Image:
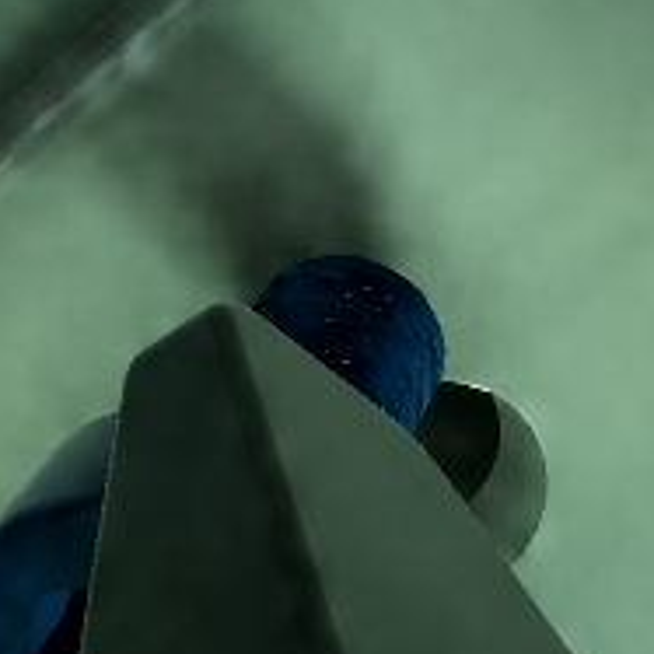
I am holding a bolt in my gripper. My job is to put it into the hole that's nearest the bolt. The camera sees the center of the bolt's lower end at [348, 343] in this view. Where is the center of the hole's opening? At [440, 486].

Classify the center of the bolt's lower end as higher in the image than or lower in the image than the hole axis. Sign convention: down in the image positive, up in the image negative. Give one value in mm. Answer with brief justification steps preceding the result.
Leading end at [348, 343], hole at [440, 486]
Gap along the axis ≈ 3.7 mm
Pushed straight in, it lands at [341, 332]
Its miss has a component of 154.9 px up in the image
Scale that way ≈ 23.22 px/mm
Offset = 154.9 / 23.22 = 6.7 mm
Final answer: -6.7
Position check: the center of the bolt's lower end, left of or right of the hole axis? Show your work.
Leading end at [348, 343], hole at [440, 486]
Gap along the axis ≈ 3.7 mm
Pushed straight in, it lands at [341, 332]
Its miss has a component of 99.7 px left
Scale that way ≈ 23.41 px/mm
Offset = 99.7 / 23.41 = 4.3 mm
Final answer: Left
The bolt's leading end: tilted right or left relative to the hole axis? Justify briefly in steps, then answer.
Leading end at [348, 343]
10 mm back along its center line: [281, 443]
If it were straight, that would be at [370, 377]
The difference has a component of 86.4 px left
At about 26.56 px/mm, that's 86.4 / 26.56 = 3.3 mm
Its rear end leans asin(3.3 / 10) = 19° that way, so its leading end points right
Final answer: Right
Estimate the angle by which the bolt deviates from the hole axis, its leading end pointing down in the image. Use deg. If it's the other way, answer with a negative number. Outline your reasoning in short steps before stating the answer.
Leading end at [348, 343]
10 mm back along its center line: [281, 443]
If it were straight, that would be at [370, 377]
The difference has a component of 70.1 px down in the image
At about 26.32 px/mm, that's 70.1 / 26.32 = 2.7 mm
Its rear end leans asin(2.7 / 10) = 16° that way, so its leading end points up in the image
Final answer: -16
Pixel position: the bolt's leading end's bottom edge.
[355, 434]
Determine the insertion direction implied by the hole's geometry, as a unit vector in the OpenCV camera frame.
[-0.03, -0.11, 0.99]
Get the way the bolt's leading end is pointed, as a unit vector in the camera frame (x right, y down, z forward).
[0.30, -0.36, 0.88]
